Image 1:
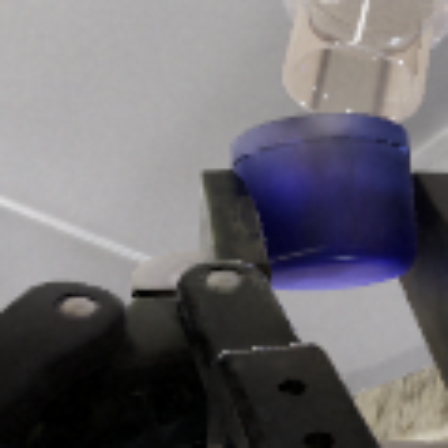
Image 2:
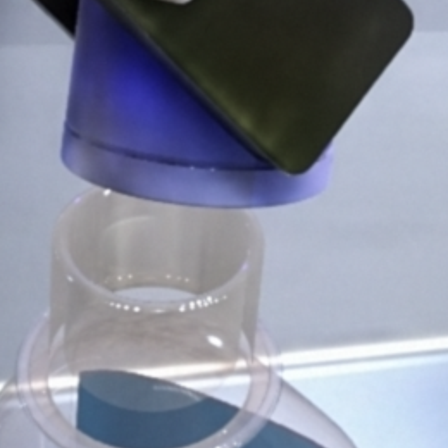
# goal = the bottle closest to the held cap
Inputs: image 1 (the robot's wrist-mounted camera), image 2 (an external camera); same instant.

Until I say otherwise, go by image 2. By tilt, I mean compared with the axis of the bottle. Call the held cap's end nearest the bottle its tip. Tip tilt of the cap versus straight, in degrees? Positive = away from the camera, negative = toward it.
-20°
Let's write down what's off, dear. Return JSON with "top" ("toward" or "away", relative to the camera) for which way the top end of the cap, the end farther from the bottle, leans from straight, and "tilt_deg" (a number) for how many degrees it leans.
{"top": "away", "tilt_deg": 20}
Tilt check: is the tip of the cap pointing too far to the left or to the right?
left
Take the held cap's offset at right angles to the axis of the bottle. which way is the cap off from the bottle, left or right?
right
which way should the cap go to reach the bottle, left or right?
left
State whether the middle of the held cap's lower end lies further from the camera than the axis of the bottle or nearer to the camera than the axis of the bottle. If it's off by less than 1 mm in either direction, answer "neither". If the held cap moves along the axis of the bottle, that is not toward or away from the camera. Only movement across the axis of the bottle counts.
Nearer
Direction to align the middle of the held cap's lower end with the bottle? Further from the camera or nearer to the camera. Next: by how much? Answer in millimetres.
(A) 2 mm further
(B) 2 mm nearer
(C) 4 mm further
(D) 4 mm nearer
A
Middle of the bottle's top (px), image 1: (352, 86)
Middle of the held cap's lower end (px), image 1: (319, 142)
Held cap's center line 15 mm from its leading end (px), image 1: (325, 228)
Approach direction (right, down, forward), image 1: [0.28, -0.83, 0.48]
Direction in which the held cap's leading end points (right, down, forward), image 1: [-0.01, -0.95, 0.31]
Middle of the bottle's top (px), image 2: (158, 236)
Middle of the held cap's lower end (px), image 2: (195, 167)
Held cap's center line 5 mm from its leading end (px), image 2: (200, 123)
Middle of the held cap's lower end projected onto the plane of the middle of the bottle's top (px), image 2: (189, 249)
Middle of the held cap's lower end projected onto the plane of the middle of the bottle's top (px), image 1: (330, 88)
